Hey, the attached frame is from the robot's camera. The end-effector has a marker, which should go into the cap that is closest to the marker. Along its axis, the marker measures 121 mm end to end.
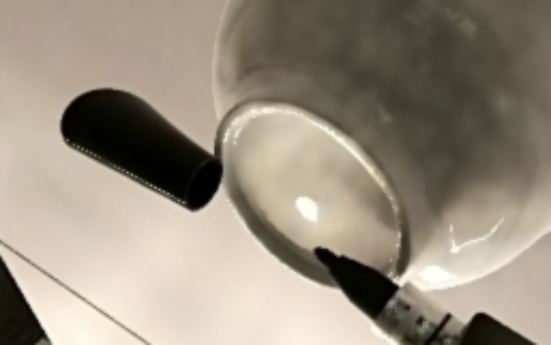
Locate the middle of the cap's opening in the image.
(204, 184)

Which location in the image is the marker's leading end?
(314, 248)

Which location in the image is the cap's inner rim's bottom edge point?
(192, 207)

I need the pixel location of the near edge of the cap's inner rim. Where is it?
(192, 178)

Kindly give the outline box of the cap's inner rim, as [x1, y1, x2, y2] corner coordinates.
[187, 160, 220, 208]

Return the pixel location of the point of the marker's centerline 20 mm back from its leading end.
(376, 296)

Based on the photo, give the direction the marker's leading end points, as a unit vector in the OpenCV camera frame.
[-0.78, -0.61, 0.16]

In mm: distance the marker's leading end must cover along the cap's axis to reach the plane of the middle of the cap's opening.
33 mm

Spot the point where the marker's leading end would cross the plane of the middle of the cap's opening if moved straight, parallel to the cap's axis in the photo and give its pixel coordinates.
(209, 188)

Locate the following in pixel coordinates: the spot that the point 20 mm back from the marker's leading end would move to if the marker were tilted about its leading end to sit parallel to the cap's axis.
(382, 287)

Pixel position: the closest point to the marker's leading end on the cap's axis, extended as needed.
(311, 245)

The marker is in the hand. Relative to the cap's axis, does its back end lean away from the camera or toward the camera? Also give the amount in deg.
2° away

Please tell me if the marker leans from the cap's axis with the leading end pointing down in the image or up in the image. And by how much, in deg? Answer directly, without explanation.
8° up

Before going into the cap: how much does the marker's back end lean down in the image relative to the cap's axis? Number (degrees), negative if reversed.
8

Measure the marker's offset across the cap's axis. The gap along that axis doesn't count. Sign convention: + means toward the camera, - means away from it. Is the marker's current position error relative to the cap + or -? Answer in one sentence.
The error is -.
